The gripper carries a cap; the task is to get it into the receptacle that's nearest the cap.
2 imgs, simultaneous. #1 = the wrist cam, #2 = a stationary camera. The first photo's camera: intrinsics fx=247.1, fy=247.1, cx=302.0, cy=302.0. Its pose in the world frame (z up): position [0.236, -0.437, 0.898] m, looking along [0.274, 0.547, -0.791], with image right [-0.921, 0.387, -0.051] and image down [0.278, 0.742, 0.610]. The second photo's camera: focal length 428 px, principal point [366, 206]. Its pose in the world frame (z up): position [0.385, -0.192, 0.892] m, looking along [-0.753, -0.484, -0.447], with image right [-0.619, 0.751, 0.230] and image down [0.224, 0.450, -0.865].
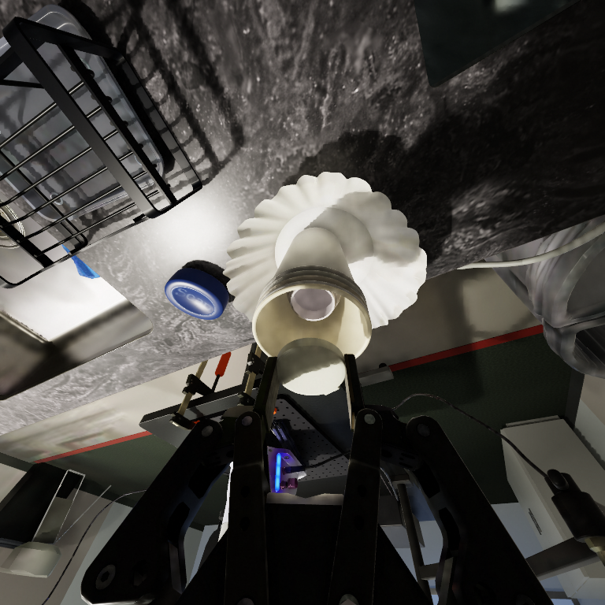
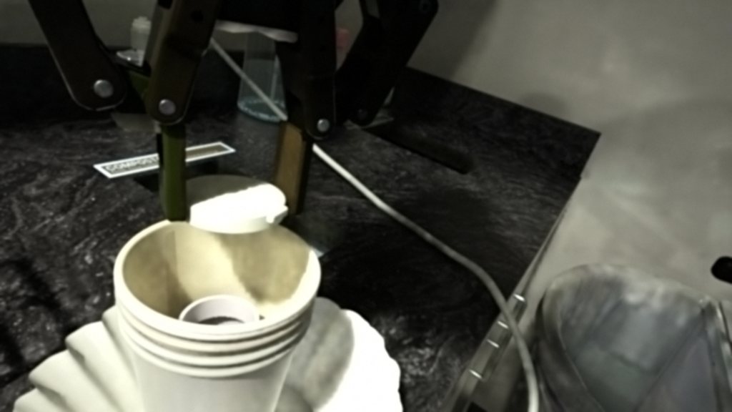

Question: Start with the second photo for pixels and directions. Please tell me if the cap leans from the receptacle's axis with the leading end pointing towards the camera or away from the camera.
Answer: towards
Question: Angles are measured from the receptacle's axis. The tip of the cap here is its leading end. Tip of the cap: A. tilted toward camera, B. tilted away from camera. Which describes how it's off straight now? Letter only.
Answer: A
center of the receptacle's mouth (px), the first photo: [310, 334]
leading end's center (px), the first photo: [310, 363]
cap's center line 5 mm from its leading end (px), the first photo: [310, 369]
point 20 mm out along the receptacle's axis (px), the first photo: [310, 356]
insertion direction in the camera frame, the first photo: [0.05, -0.61, 0.79]
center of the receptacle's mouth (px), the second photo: [225, 261]
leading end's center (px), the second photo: [231, 209]
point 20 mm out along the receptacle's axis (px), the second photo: [229, 223]
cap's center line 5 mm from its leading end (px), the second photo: [232, 198]
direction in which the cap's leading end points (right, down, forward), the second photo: [-0.19, 0.91, 0.37]
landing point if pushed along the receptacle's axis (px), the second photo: [226, 260]
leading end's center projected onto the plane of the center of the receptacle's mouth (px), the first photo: [311, 334]
